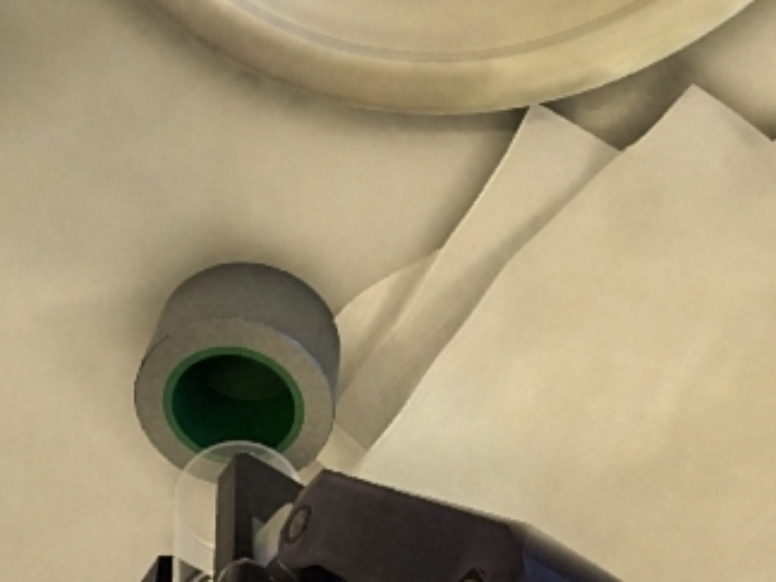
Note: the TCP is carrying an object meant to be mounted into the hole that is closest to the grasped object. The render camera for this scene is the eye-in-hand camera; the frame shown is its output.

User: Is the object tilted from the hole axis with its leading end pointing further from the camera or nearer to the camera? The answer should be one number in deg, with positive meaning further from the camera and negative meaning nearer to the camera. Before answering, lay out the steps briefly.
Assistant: If it were straight, the object would be seen about 40° from end-on
It's seen about 32° from end-on
Its rear end leans 40 - 32 = 8° nearer to the camera, so its leading end points further from the camera
Final answer: 8
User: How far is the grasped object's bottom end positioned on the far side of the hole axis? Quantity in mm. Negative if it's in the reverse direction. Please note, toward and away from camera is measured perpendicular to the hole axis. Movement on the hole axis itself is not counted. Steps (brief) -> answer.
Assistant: Leading end at (238, 497), hole at (233, 407)
Gap along the axis ≈ 21.6 mm
Pushed straight in, it lands at (253, 428)
Its miss has a component of 16.4 px further from the camera
Scale that way ≈ 4.01 px/mm
Offset = 16.4 / 4.01 = 4.1 mm
Final answer: 4.1
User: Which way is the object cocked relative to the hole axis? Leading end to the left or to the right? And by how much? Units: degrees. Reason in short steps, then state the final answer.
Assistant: Leading end at (238, 497)
10 mm back along its center line: (238, 528)
If it were straight, that would be at (231, 534)
The difference has a component of 5.8 px to the right
At about 5.59 px/mm, that's 5.8 / 5.59 = 1.0 mm
Its rear end leans asin(1.0 / 10) = 6° that way, so its leading end points to the left
Final answer: Left, 6 deg
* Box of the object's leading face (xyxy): [174, 441, 302, 552]
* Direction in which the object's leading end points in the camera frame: [-0.02, -0.31, 0.95]
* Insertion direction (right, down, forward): [0.11, -0.43, 0.89]
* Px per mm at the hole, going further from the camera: 4.0
